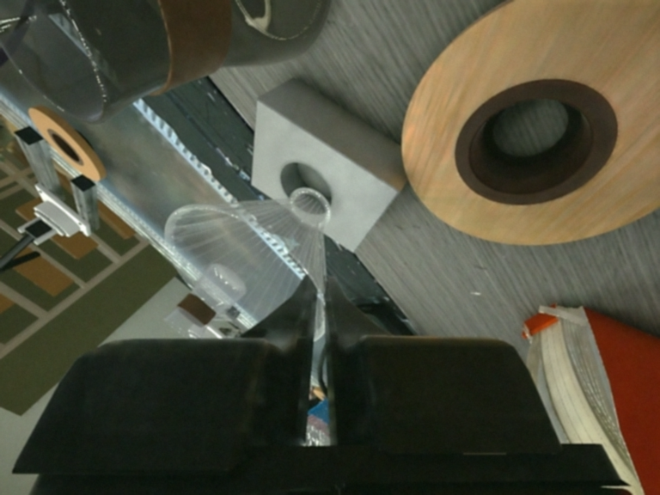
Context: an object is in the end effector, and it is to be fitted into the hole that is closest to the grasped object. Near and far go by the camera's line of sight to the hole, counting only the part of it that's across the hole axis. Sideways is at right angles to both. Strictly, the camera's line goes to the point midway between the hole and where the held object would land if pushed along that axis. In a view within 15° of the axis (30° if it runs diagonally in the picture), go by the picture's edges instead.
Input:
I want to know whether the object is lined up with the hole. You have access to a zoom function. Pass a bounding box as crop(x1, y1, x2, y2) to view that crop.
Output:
crop(190, 120, 400, 330)
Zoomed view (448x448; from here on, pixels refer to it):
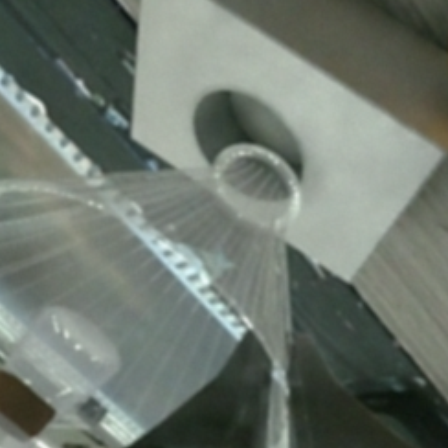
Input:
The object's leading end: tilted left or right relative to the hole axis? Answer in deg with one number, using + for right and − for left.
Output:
0
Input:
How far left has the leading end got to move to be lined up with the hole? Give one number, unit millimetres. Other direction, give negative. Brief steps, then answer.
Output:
Leading end at (257, 188), hole at (246, 149)
Gap along the axis ≈ 11.8 mm
Pushed straight in, it lands at (275, 168)
Its miss has a component of 34.0 px right
Scale that way ≈ 2.89 px/mm
Offset = 34.0 / 2.89 = 11.8 mm
Final answer: 11.8
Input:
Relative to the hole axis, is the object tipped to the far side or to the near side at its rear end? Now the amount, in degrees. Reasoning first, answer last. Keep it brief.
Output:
If it were straight, the object would be seen about 52° from end-on
It's seen about 42° from end-on
Its rear end leans 52 - 42 = 10° to the near side, so its leading end points to the far side
Final answer: near side, 10°
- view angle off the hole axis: 50°
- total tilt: 10°
